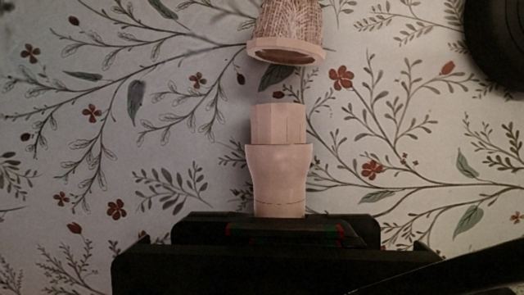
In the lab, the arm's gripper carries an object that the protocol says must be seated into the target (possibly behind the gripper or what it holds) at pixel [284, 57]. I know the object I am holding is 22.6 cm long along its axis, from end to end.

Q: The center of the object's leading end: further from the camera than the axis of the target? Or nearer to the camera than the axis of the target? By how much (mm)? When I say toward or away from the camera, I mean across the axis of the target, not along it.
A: Unclear from this view: somewhere between 7.0 mm nearer and 5.0 mm further. A closer look or another angle would help.
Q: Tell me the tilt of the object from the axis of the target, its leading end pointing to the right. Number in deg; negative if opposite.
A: -9
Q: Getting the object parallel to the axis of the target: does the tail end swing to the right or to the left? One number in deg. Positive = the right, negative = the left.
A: -9
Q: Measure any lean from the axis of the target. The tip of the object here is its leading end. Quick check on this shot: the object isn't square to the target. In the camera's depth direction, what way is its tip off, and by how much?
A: Away from the camera, 7°
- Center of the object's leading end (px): [277, 106]
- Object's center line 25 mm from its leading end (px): [278, 143]
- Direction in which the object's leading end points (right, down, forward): [-0.02, -1.00, -0.04]
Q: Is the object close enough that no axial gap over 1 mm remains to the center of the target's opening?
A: No
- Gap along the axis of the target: 31.9 mm
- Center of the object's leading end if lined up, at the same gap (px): [277, 106]
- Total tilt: 11°
